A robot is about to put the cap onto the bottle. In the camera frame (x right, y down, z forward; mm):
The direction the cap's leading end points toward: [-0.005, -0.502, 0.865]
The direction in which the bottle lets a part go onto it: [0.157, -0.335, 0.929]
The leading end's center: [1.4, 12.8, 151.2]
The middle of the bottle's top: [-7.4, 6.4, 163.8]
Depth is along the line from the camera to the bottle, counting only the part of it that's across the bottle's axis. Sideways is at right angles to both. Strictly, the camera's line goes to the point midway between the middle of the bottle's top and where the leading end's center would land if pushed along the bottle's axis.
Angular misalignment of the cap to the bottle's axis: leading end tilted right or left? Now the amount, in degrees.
12° left
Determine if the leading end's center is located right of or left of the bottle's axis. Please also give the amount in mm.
10.8 mm right
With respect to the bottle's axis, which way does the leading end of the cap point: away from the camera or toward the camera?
Toward
